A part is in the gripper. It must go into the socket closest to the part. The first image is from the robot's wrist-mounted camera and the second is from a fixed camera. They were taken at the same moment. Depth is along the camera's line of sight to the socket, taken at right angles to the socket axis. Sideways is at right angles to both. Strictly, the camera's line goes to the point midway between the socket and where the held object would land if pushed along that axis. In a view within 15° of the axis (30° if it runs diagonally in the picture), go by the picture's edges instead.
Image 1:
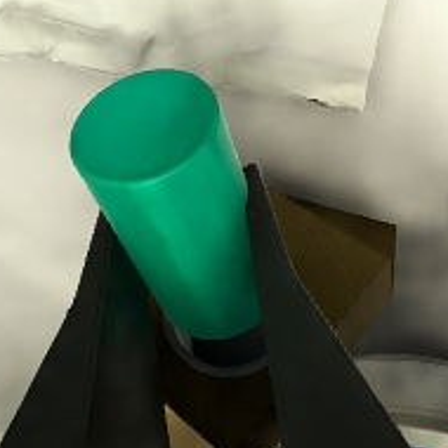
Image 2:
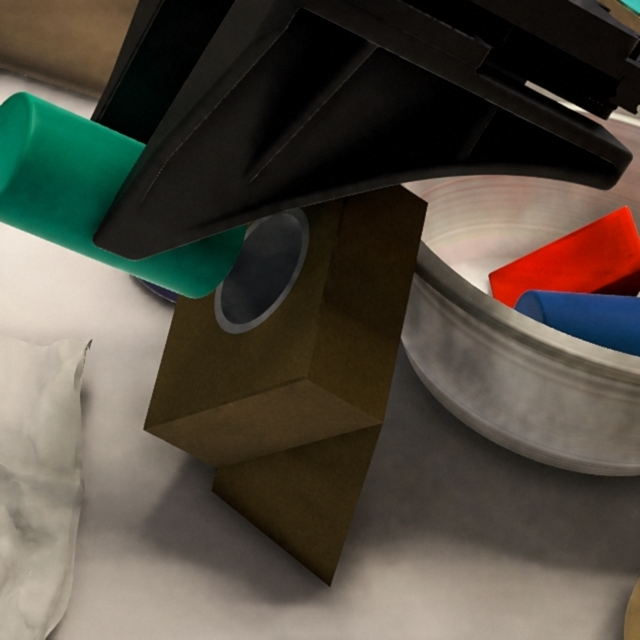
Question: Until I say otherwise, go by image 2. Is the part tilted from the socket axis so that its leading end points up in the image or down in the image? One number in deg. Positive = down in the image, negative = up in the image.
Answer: -7
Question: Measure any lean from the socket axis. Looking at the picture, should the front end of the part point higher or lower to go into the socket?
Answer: lower
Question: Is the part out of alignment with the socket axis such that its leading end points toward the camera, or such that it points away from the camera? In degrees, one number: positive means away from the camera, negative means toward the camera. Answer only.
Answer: 0
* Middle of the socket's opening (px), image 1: [228, 309]
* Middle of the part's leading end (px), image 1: [218, 285]
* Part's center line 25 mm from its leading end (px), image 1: [190, 227]
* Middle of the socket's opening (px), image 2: [260, 268]
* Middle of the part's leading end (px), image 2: [214, 242]
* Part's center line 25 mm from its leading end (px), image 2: [127, 205]
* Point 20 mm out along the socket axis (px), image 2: [198, 231]
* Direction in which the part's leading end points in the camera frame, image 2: [0.79, 0.32, 0.52]
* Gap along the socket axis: 14.6 mm
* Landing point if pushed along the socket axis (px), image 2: [259, 268]
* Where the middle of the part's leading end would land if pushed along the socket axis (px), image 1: [230, 308]
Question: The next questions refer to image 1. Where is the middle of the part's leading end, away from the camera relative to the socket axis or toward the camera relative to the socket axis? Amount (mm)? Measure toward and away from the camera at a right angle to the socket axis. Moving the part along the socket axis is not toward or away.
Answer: 0.2 mm away
